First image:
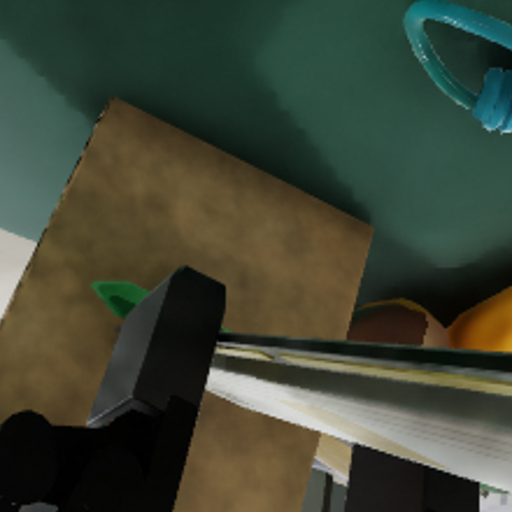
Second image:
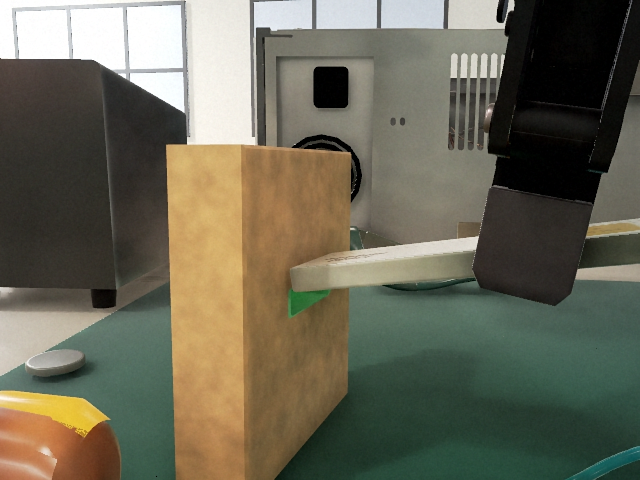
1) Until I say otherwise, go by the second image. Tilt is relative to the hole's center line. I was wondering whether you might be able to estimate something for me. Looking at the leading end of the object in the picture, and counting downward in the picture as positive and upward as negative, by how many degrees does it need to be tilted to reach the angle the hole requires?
-9°
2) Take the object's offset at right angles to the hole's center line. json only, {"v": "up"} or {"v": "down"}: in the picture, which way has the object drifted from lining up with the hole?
{"v": "up"}
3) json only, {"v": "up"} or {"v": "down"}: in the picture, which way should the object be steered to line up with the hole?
{"v": "down"}
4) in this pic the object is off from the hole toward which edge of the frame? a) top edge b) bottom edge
a
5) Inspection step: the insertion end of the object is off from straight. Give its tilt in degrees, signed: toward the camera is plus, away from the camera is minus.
-4°
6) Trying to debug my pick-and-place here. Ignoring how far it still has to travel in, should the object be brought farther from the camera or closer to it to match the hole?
Farther
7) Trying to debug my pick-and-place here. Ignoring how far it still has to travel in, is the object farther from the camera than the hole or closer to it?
Closer
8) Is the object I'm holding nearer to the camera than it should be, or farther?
It's nearer than it should be.
